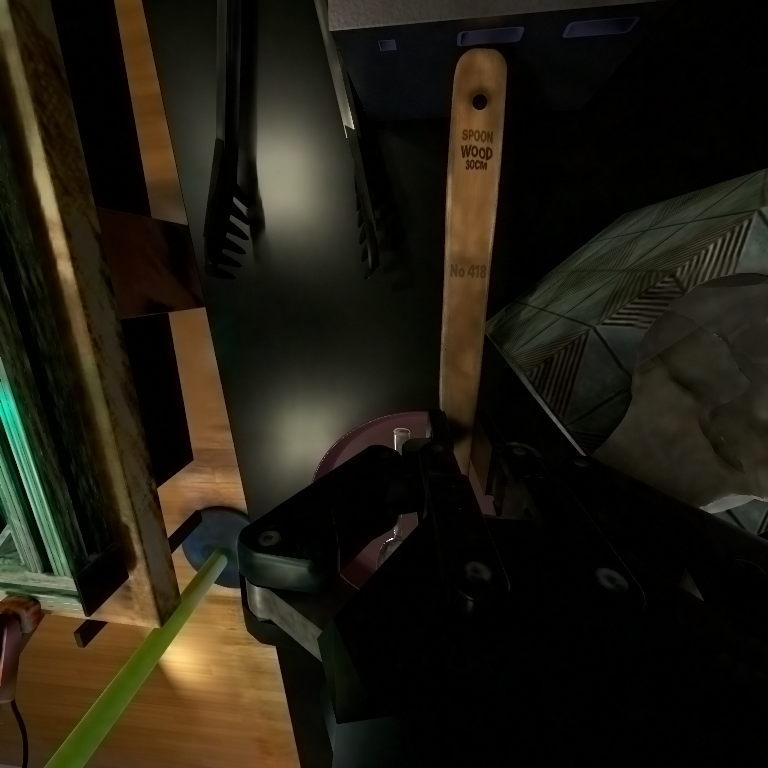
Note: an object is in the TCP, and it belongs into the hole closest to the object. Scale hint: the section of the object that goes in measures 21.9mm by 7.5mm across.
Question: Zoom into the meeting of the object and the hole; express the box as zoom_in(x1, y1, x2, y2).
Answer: zoom_in(380, 0, 650, 270)
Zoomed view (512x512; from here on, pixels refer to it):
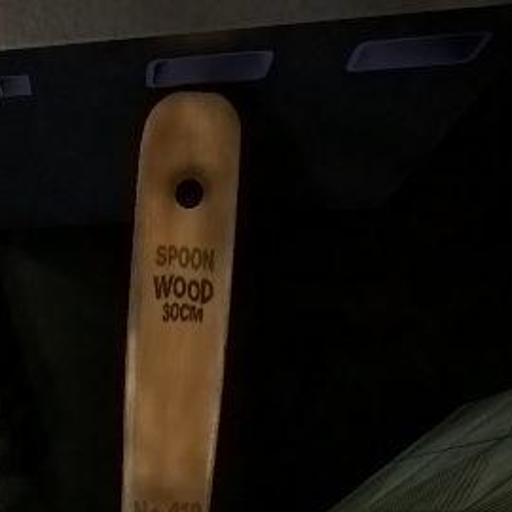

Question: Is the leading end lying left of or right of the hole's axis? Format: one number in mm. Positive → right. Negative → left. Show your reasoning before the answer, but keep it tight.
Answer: Leading end at (192, 101), hole at (207, 69)
Gap along the axis ≈ 5.4 mm
Pushed straight in, it lands at (194, 71)
Its miss has a component of 13.6 px left
Scale that way ≈ 4.78 px/mm
Offset = 13.6 / 4.78 = 2.8 mm
Final answer: -2.8

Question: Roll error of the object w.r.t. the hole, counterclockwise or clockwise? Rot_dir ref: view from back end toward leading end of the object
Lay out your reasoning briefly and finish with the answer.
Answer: Across its leading end, its midline runs from (162, 100) to (222, 102)
Matched to the hole, that would run from (162, 103) to (222, 99)
So it's rolled about 6° clockwise
Final answer: clockwise

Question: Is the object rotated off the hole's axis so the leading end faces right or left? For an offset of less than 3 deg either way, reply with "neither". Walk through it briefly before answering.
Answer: Leading end at (192, 101)
50 mm back along its center line: (176, 337)
If it were straight, that would be at (175, 353)
The difference has a component of 0.6 px right
At about 4.37 px/mm, that's 0.6 / 4.37 = 0.1 mm
Its back end leans asin(0.1 / 50) = 0° that way
Final answer: neither

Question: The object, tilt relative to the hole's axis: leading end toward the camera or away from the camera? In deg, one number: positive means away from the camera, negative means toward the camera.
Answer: 12

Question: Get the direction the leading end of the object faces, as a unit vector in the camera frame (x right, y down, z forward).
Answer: [0.05, -0.99, -0.09]

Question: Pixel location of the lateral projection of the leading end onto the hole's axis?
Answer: (205, 99)
